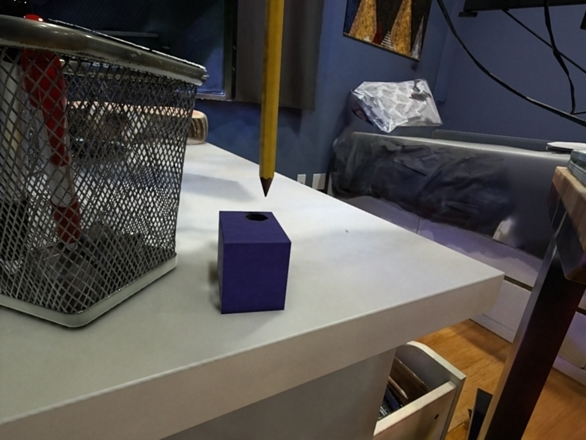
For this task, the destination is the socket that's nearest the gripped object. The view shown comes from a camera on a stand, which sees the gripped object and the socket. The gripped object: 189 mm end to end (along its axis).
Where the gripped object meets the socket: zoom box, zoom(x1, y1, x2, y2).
zoom(200, 130, 310, 240)
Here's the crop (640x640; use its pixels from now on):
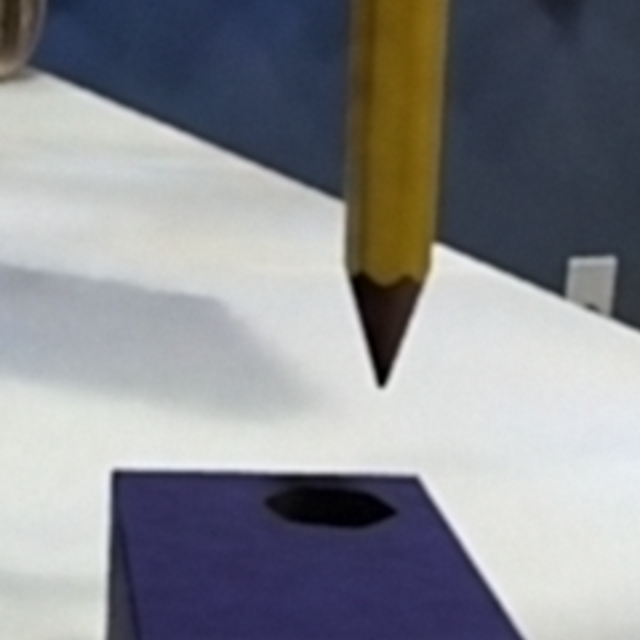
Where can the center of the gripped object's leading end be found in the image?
(381, 388)
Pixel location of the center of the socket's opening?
(330, 506)
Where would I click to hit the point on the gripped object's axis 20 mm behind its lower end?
(391, 176)
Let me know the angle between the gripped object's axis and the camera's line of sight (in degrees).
74
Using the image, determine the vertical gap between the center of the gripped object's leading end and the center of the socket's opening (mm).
12
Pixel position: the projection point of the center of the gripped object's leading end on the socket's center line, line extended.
(338, 384)
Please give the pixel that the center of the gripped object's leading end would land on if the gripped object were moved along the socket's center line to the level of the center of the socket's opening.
(372, 510)
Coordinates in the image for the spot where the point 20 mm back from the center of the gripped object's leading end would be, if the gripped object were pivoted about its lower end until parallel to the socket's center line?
(397, 175)
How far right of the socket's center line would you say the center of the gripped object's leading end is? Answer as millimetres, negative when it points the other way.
4
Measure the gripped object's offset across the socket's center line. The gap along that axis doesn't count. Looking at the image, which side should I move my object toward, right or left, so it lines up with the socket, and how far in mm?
Left, 4 mm
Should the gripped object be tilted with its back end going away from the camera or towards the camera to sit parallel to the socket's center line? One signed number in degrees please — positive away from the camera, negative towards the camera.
2
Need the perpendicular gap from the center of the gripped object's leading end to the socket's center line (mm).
4
